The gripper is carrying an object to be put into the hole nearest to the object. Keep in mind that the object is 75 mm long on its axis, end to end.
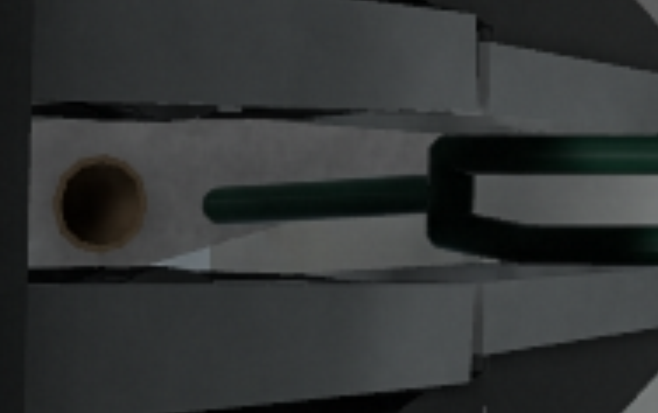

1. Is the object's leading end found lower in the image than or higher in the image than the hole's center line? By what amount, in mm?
0.3 mm lower
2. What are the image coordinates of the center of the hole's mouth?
[101, 204]
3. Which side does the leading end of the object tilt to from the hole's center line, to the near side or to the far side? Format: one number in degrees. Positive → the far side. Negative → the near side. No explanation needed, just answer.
1
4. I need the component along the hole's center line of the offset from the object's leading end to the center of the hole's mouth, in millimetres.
13.1
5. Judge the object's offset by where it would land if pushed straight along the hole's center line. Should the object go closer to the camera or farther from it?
Closer
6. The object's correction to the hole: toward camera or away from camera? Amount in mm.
Toward camera, 1.6 mm.
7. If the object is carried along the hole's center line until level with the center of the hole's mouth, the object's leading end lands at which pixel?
[115, 206]
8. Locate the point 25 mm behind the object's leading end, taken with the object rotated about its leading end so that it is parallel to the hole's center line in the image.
[410, 203]
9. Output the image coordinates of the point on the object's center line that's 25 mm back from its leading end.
[407, 204]
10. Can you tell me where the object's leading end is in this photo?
[215, 205]
